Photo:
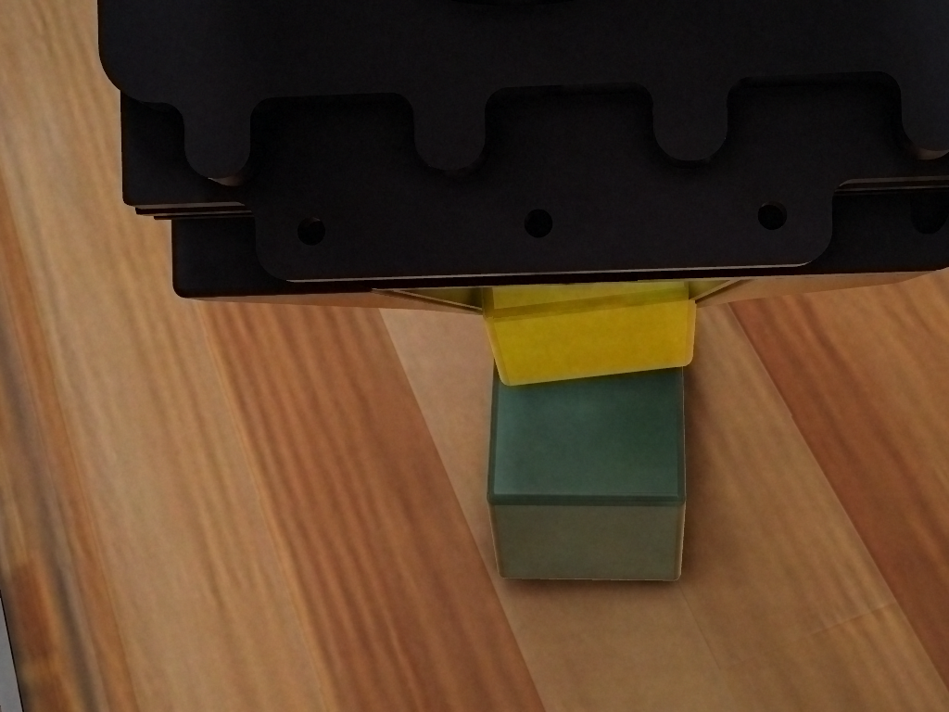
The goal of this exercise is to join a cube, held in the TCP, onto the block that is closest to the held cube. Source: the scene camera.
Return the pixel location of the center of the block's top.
[587, 332]

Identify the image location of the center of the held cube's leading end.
[586, 286]

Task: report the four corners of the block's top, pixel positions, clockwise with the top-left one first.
[501, 185], [679, 182], [687, 501], [484, 500]

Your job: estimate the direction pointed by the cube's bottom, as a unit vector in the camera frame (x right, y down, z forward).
[0.11, 0.33, 0.94]

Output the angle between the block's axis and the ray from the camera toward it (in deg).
34.0°

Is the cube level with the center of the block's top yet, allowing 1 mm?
No

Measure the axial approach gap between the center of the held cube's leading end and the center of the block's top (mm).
14.8 mm

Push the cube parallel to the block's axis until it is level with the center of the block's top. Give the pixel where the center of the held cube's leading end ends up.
[588, 340]

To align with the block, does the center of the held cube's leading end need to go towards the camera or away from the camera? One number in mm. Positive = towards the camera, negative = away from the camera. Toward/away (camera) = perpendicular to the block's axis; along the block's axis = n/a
-1.6

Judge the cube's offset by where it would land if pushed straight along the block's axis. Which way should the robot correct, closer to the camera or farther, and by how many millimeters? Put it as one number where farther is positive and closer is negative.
+1.6 mm

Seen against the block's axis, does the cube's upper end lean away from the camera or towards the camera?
Towards

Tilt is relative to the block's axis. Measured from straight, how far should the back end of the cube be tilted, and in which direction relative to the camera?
13.5°, away from the camera

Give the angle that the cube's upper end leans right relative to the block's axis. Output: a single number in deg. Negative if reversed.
-1.3

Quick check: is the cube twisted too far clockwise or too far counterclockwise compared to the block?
counterclockwise

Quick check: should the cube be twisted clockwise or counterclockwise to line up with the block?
clockwise
